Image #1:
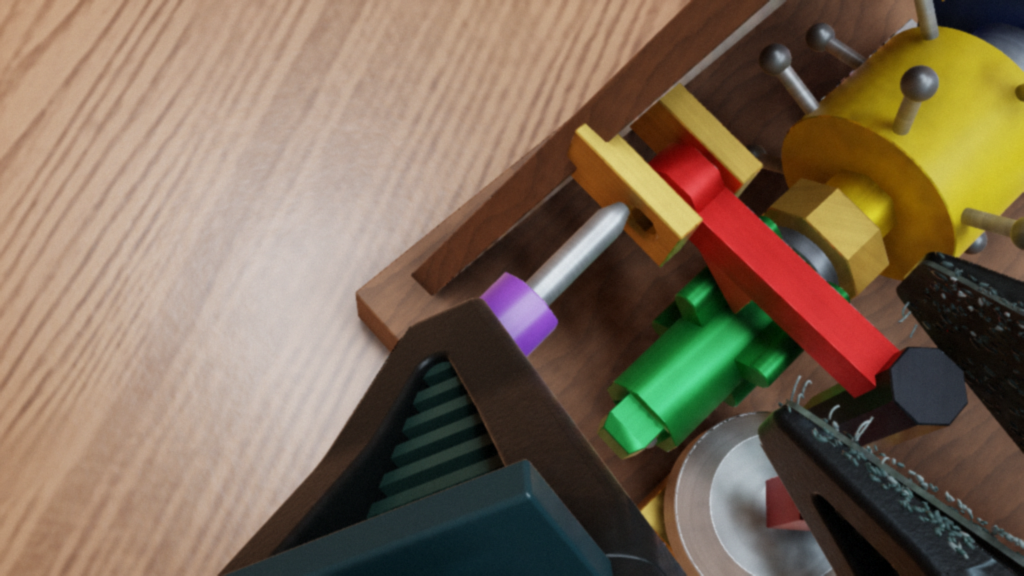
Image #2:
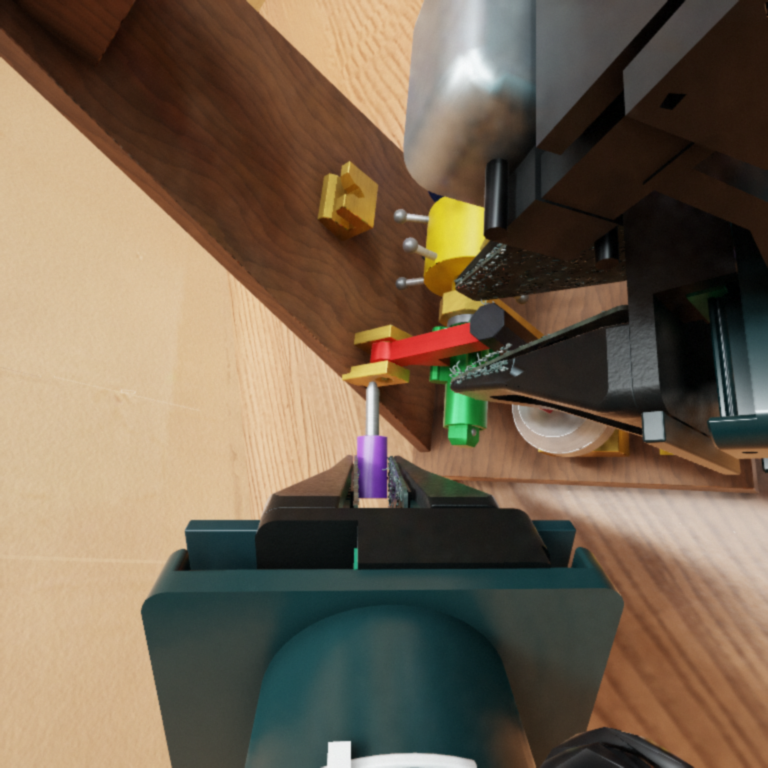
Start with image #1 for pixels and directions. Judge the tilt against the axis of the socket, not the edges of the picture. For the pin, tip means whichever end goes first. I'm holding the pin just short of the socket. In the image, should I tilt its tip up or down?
Down

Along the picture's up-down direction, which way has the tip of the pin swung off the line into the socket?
Upward

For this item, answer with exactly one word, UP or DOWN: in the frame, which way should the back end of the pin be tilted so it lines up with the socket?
UP

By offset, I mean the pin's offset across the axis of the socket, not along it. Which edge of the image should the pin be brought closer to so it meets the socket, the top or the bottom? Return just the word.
bottom

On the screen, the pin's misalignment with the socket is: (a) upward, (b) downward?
(a) upward

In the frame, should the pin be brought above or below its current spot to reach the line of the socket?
Below

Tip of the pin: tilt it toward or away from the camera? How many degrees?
Away, 4°

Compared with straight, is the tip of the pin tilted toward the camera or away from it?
The tip is tilted 4° toward the camera.

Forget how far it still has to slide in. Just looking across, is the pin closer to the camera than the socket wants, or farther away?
closer

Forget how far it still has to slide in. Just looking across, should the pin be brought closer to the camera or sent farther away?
farther away
